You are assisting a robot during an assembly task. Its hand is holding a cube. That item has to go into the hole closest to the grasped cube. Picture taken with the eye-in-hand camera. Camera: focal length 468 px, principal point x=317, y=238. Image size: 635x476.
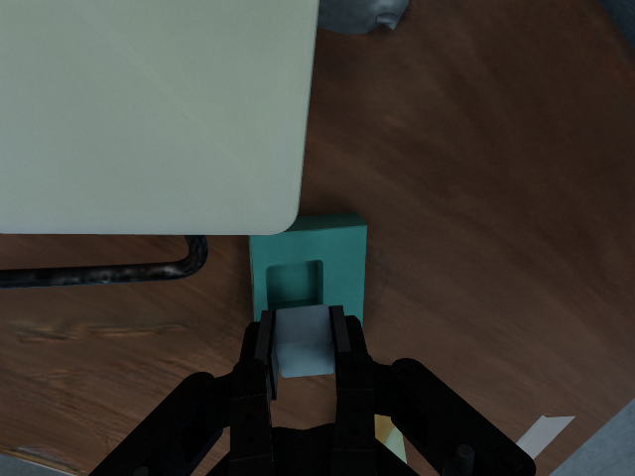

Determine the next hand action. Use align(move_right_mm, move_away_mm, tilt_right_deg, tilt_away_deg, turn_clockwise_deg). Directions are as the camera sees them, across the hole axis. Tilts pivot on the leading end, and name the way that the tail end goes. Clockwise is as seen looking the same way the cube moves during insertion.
align(1.2, -2.7, 12, -13, 5)
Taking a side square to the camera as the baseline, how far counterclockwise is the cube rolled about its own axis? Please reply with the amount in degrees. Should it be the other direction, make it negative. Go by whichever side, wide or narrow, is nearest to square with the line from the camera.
+4
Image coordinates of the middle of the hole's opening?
x=295, y=288
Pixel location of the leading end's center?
x=303, y=322
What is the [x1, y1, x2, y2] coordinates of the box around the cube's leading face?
[274, 302, 330, 341]
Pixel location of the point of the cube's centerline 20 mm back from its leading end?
x=304, y=358
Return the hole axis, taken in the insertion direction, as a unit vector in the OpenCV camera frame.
[-0.21, -0.41, 0.89]
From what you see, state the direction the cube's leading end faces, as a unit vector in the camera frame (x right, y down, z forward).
[-0.05, -0.64, 0.76]
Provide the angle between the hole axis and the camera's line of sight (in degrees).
32°
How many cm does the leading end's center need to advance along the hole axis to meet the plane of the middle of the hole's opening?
2.7 cm
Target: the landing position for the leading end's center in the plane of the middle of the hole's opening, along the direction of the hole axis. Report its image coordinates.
x=294, y=293
